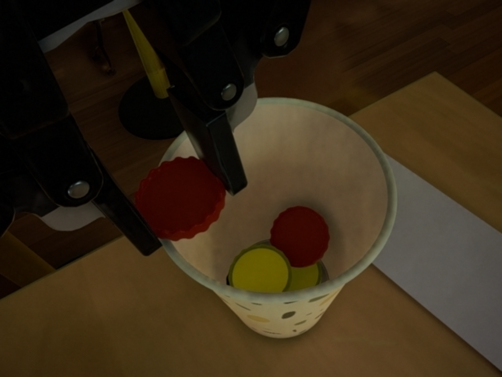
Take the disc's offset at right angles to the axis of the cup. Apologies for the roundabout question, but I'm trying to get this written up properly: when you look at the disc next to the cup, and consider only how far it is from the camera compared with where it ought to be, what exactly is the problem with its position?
It's too close to the camera
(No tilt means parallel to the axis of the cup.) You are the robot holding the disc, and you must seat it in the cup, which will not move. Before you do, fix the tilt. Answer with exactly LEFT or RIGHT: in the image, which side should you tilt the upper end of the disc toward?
RIGHT
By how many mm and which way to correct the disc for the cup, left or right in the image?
32.2 mm right
